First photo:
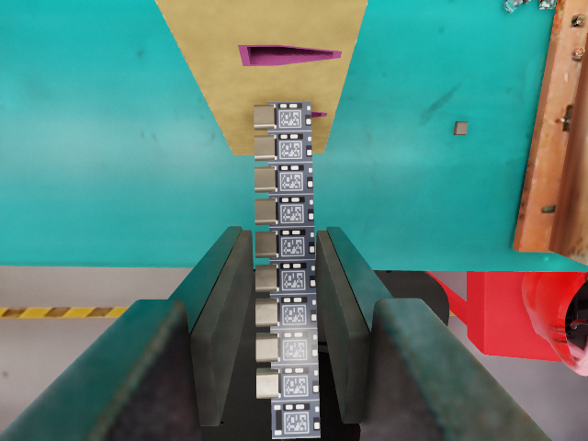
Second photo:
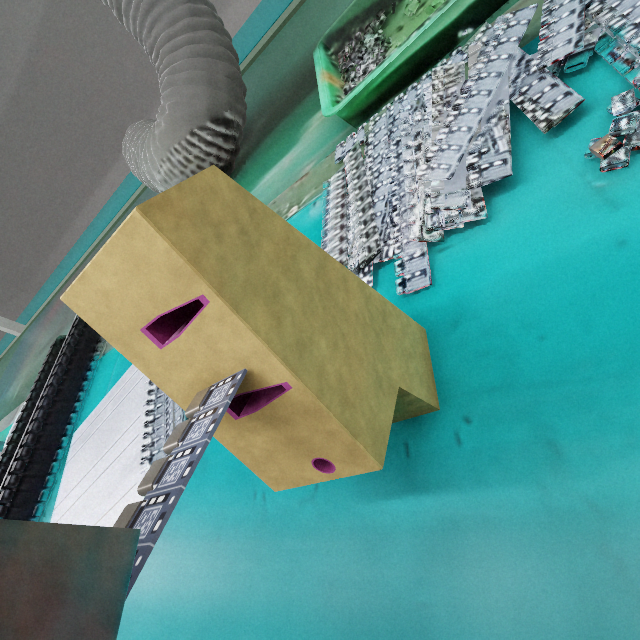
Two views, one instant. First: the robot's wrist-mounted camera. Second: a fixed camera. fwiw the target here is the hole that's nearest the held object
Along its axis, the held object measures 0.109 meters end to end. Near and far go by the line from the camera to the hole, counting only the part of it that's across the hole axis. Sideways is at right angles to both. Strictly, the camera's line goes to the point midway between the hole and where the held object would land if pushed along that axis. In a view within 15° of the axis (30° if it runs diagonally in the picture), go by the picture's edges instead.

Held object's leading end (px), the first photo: (282, 101)
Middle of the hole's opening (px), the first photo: (290, 115)
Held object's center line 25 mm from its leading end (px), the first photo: (284, 172)
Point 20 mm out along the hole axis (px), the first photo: (292, 165)
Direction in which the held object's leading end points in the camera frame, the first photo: [-0.04, -1.00, 0.09]
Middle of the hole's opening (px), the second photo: (256, 399)
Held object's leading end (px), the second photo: (224, 380)
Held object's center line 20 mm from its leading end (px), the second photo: (188, 442)
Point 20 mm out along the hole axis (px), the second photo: (221, 460)
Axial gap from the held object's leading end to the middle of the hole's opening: 0.6 mm
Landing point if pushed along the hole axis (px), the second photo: (225, 378)
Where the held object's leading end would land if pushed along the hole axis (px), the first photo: (282, 100)
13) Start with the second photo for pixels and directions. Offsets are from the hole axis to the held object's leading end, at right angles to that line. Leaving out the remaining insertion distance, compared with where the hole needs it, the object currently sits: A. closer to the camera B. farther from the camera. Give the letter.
A
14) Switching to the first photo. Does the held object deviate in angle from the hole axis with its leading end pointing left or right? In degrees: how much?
0°
